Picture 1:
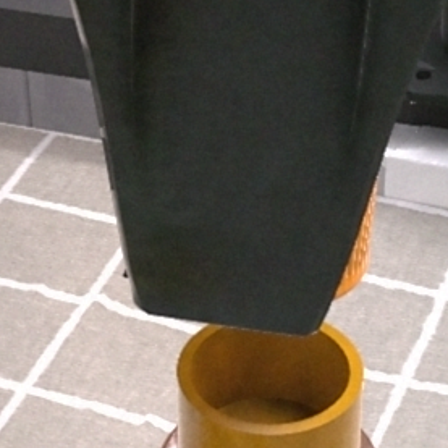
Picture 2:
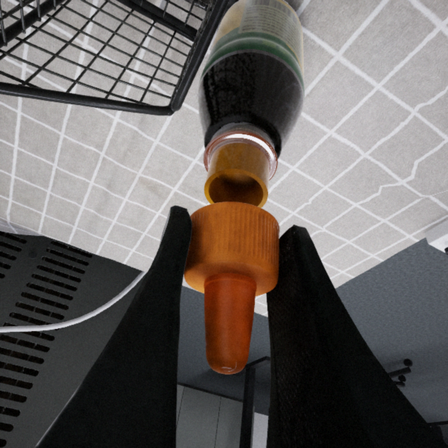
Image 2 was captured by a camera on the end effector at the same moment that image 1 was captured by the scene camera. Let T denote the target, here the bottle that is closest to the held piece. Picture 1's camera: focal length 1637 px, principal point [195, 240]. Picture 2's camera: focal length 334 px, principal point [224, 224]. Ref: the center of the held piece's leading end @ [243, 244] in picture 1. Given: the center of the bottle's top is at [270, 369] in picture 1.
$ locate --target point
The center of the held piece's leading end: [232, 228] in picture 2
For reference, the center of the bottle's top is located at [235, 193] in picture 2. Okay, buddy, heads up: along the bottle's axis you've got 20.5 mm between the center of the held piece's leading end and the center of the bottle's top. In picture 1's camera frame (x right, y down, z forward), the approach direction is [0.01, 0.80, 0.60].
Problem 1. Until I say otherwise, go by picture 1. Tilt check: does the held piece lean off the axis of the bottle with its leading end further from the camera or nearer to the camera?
Nearer

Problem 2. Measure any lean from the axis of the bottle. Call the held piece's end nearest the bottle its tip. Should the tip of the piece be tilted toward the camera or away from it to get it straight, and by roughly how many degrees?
Away from the camera, 5°

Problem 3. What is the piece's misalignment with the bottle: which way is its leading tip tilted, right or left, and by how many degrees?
Left, 6 degrees

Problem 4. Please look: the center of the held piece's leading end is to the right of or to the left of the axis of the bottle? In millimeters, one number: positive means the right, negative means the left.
-4

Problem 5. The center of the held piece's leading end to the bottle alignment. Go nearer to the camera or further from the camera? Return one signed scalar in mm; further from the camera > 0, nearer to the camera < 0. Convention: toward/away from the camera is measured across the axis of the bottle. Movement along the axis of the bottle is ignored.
-1

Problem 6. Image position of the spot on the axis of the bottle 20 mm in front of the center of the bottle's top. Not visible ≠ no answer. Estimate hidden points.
[272, 250]

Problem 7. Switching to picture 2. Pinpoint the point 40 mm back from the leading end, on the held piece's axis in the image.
[226, 350]

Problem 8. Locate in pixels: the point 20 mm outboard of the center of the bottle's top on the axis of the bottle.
[229, 233]

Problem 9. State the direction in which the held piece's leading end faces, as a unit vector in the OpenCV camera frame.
[0.06, -0.84, 0.54]

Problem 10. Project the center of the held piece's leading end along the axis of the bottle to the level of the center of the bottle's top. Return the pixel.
[238, 187]

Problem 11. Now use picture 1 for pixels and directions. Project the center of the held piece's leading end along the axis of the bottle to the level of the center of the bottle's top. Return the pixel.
[243, 366]

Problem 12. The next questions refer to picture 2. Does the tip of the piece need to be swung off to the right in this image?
Yes.

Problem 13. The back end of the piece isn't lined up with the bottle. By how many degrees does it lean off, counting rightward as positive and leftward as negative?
+4°
